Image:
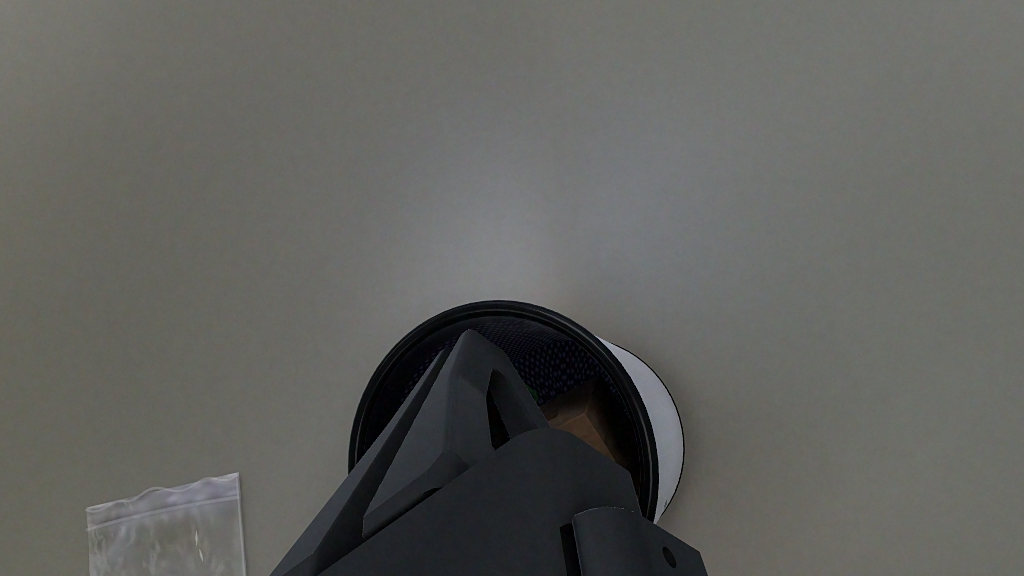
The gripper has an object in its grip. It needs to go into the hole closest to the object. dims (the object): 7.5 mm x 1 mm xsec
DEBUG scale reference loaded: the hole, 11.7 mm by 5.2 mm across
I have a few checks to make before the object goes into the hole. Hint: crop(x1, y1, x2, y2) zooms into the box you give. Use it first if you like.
crop(500, 370, 600, 470)
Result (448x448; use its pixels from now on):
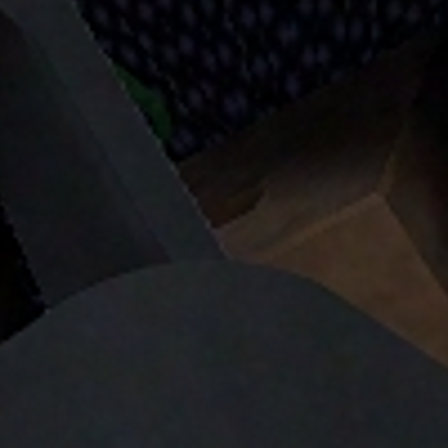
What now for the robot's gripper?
Swing the object's tail end 16 deg to the right and 18 deg further from the camera, pivoting on its leading end. Turn it 11 deg anticlockwise, as seen from its tail end. Shift the object 4.0 mm further from the camera. Then slide it straight in.
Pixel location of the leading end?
x=153, y=153
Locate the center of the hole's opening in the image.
x=193, y=229
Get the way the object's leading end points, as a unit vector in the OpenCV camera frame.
[0.70, 0.63, 0.34]
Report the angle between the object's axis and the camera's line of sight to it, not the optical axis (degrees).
61
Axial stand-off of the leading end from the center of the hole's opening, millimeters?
6.5 mm
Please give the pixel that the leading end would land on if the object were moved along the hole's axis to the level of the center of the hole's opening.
x=207, y=237
